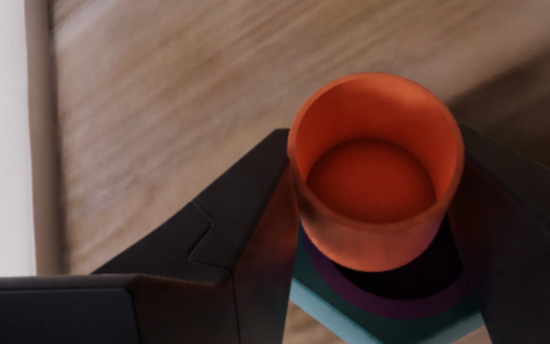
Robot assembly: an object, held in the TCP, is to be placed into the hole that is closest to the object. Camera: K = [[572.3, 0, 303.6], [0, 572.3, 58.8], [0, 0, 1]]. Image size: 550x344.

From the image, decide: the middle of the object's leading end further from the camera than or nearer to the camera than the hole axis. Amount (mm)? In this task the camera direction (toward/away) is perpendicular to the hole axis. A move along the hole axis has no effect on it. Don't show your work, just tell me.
Further, 1.6 mm

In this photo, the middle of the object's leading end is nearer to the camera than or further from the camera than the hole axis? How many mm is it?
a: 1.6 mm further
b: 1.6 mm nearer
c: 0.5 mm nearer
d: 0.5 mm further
a

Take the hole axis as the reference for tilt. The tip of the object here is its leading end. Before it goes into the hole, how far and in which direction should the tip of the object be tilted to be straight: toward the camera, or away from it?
2° toward the camera

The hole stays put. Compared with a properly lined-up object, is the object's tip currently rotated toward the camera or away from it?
The tip is rotated 2° away from the camera.

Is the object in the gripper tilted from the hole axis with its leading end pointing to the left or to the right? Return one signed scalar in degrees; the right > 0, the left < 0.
-1
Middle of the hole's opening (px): (397, 215)
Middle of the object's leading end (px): (368, 200)
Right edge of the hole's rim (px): (480, 227)
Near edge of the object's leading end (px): (359, 272)
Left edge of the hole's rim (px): (317, 203)
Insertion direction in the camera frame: [0.07, 0.59, 0.80]
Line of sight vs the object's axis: 21°
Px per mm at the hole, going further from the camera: 4.8
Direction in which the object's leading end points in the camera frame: [0.05, 0.56, 0.82]
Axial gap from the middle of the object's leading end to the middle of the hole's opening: 1.6 mm
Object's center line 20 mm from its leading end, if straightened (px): (371, 154)
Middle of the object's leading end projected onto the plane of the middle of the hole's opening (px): (368, 203)
